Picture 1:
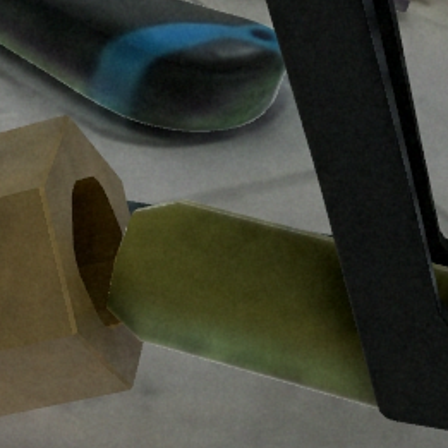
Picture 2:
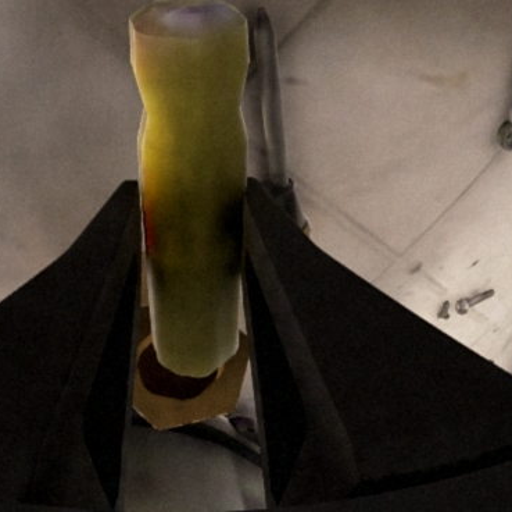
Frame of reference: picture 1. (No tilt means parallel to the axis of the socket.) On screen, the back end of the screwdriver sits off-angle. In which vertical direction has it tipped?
Down

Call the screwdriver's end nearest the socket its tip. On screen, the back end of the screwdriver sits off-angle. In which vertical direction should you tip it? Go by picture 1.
Up

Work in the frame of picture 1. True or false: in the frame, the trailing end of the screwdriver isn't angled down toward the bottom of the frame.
False

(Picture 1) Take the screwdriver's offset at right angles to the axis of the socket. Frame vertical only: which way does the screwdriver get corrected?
Toward the top

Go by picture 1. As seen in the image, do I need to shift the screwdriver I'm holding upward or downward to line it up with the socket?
upward

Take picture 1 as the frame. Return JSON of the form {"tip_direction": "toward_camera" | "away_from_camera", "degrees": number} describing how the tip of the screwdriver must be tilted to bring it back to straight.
{"tip_direction": "away_from_camera", "degrees": 12}

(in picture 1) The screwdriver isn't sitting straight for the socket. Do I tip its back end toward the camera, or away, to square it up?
Toward

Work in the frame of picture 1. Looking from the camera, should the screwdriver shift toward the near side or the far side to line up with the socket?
Far side

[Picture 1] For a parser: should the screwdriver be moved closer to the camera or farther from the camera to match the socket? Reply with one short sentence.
It should be moved farther from the camera.
